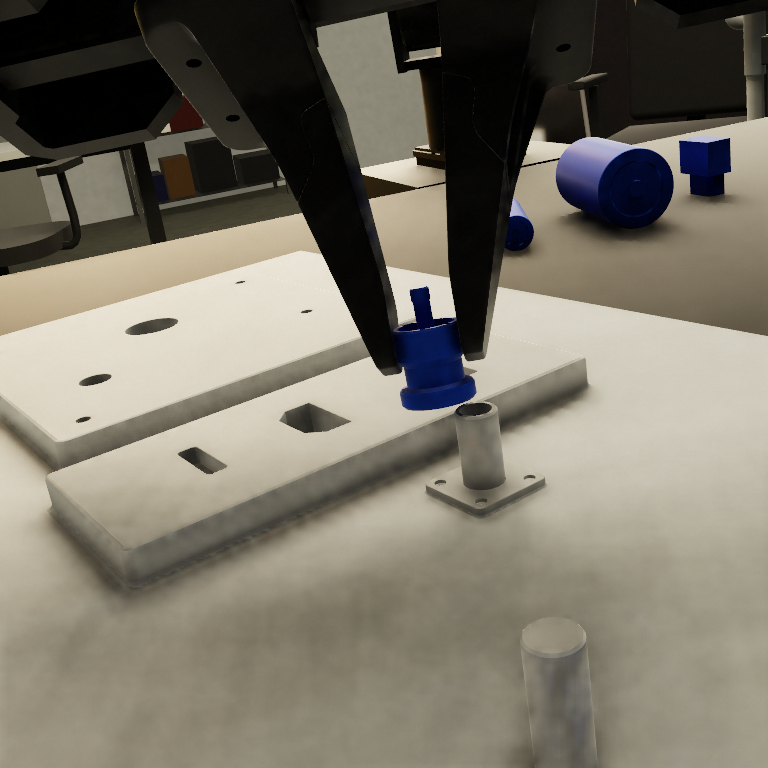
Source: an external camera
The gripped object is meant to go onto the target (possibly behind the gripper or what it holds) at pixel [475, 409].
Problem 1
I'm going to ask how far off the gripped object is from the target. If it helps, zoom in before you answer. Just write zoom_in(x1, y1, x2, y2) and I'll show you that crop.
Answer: zoom_in(310, 230, 530, 450)
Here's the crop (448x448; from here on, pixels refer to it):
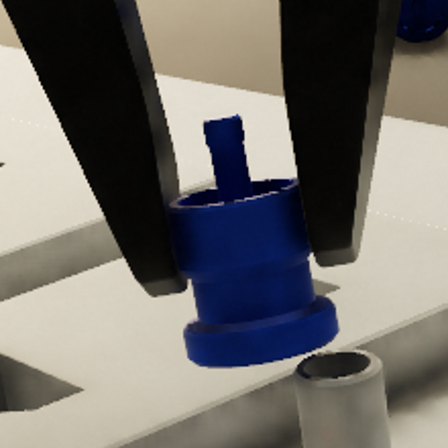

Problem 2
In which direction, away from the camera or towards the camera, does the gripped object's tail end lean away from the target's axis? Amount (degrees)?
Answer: Away, 9°

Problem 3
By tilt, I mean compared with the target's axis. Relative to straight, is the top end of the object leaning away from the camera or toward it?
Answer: It leans 9 degrees away from the camera.

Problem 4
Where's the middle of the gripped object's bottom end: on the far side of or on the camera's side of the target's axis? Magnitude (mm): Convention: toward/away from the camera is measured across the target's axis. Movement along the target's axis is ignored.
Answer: Far side, 2 mm
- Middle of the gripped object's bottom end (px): (264, 347)
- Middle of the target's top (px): (337, 364)
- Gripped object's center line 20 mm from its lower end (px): (225, 139)
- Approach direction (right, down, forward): [0.15, 0.93, 0.34]
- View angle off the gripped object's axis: 78°
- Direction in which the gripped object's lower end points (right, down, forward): [0.19, 0.96, 0.19]
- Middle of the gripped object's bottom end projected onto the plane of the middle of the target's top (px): (266, 367)
